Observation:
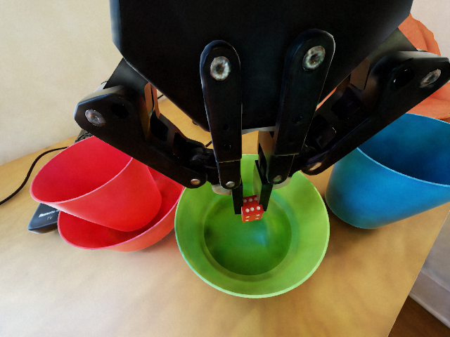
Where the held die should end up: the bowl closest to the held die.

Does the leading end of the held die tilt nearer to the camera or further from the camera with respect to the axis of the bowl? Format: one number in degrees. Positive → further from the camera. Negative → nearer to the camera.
7
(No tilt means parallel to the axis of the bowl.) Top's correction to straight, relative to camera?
7° away from the camera.
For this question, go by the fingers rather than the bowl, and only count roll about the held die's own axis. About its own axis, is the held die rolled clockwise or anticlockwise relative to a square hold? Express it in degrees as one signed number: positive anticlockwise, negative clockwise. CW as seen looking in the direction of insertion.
4
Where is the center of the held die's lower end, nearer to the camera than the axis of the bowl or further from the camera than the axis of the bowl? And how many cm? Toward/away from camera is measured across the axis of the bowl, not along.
0.67 cm nearer
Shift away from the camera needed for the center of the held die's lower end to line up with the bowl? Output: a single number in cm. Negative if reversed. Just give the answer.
0.67
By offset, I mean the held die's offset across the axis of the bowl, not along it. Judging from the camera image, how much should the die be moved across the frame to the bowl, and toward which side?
2.6 mm toward the left
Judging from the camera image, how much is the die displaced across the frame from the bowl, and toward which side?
2.6 mm toward the right
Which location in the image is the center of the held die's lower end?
(250, 211)
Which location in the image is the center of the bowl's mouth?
(246, 204)
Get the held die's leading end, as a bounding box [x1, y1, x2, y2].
[239, 201, 262, 222]
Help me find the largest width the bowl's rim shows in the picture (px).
152
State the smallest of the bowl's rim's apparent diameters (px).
138
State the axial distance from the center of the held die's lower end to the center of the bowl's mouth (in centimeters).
0.10
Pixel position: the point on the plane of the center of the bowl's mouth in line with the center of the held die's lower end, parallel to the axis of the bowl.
(250, 212)
